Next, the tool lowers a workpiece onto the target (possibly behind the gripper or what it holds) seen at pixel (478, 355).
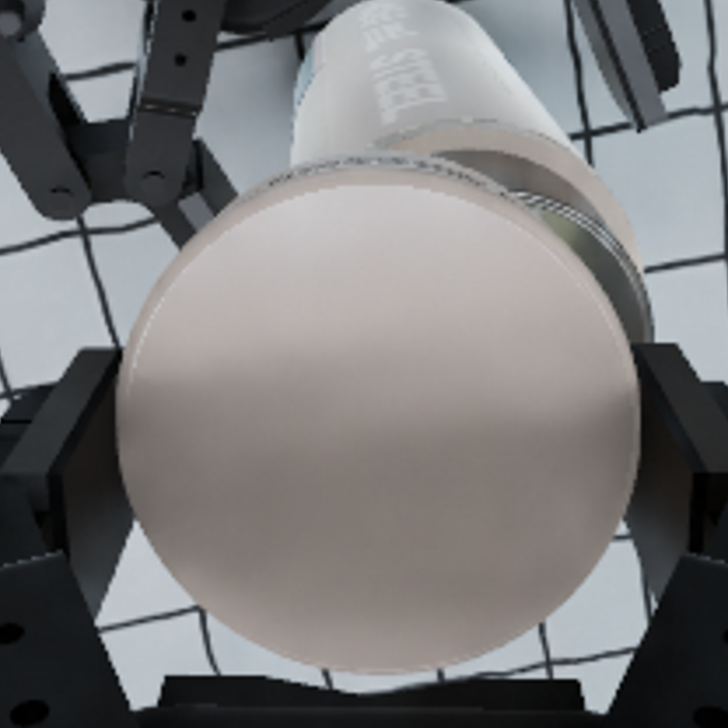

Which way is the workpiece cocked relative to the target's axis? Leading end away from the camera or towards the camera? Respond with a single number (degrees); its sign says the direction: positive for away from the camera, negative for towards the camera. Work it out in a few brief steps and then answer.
If it were straight, the workpiece would be seen about 27° from end-on
It's seen about 15° from end-on
Its back end leans 27 - 15 = 12° towards the camera, so its leading end points away from the camera
Final answer: 12
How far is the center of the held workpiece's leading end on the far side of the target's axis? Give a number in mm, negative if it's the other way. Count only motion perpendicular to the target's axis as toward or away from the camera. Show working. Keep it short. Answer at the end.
Leading end at (376, 372), target at (478, 355)
Gap along the axis ≈ 15.7 mm
Pushed straight on, it lands at (371, 325)
Its miss has a component of 50.2 px towards the camera
Scale that way ≈ 5.83 px/mm
Offset = 50.2 / 5.83 = 8.6 mm
Final answer: -8.6
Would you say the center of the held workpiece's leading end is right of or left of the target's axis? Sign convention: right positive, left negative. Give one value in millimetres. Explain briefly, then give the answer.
Leading end at (376, 372), target at (478, 355)
Gap along the axis ≈ 15.7 mm
Pushed straight on, it lands at (371, 325)
Its miss has a component of 98.9 px left
Scale that way ≈ 6.47 px/mm
Offset = 98.9 / 6.47 = 15.3 mm
Final answer: -15.3
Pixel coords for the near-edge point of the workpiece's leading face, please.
(330, 154)
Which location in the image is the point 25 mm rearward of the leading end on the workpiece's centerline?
(374, 427)
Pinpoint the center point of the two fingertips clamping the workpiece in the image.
(375, 417)
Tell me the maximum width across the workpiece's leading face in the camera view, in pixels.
447 px
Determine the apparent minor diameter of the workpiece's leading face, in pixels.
431 px
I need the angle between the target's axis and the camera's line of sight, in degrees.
27°
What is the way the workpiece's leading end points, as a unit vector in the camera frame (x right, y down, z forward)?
[0.06, -0.14, 0.99]
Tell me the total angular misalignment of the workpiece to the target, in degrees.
12°
